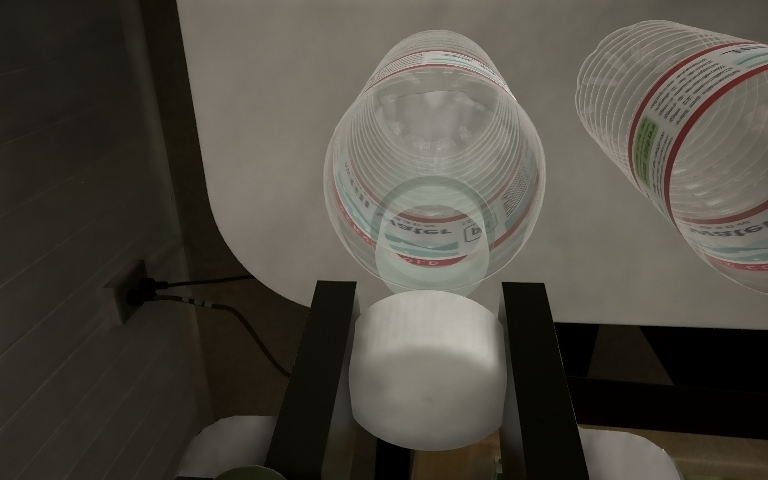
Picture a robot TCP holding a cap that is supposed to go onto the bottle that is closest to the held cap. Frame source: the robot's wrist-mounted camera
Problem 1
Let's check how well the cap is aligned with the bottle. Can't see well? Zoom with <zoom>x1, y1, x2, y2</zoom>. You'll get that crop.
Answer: <zoom>270, 40, 710, 480</zoom>
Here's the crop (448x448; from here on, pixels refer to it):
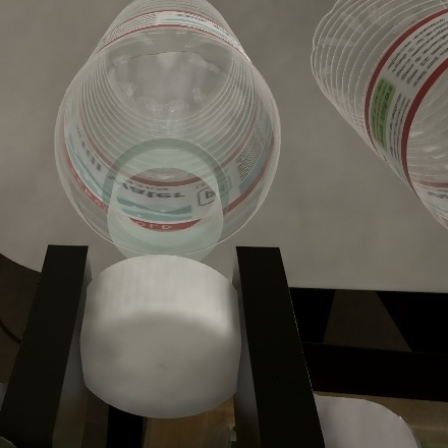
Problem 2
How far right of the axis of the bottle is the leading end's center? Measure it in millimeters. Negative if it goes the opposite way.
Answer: -0.1
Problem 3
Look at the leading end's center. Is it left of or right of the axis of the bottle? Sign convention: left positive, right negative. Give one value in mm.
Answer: 0.1
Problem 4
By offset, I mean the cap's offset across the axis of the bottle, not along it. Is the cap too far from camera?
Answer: Yes
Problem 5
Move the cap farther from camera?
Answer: No
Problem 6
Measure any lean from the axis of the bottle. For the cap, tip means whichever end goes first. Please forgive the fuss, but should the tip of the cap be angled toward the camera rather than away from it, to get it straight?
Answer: No
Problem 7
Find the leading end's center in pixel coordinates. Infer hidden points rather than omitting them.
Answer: x=161, y=316
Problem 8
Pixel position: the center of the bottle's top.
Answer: x=165, y=199
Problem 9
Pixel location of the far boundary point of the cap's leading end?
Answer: x=159, y=368
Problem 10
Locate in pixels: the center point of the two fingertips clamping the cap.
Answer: x=162, y=292
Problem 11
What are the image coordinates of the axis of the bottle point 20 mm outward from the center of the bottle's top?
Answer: x=163, y=242
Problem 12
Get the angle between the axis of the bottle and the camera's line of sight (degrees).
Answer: 25°
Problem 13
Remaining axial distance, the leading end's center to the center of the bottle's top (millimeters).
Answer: 36.5 mm
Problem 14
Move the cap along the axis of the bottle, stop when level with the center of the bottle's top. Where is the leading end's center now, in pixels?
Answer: x=164, y=219
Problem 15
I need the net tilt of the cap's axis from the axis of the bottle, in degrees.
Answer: 11°
